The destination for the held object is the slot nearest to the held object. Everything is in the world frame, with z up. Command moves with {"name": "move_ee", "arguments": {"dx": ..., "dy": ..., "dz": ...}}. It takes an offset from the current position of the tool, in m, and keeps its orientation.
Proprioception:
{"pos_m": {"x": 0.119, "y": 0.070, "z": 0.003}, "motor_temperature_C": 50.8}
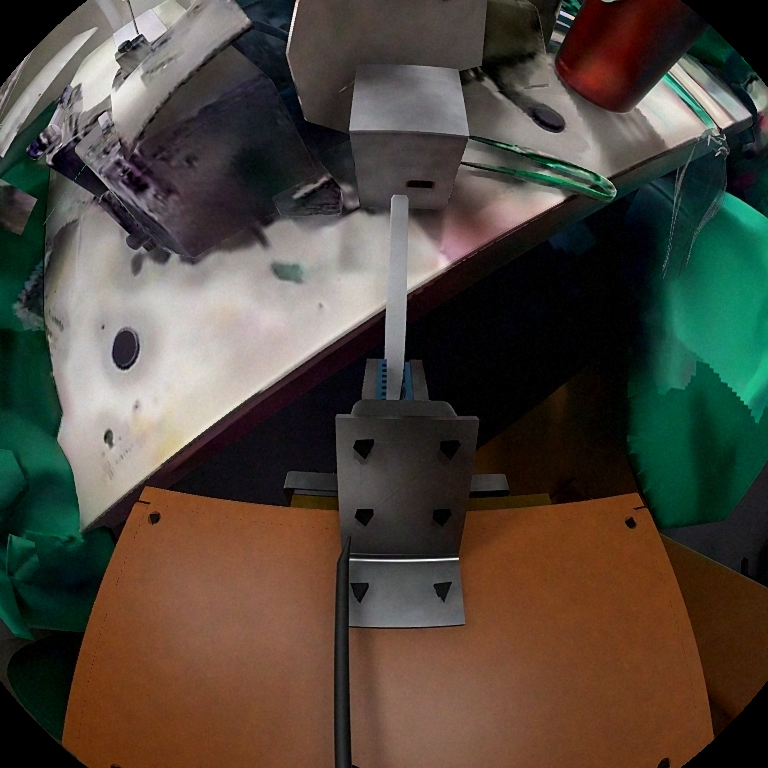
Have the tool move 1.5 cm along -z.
{"name": "move_ee", "arguments": {"dx": 0.000, "dy": 0.000, "dz": -0.015}}
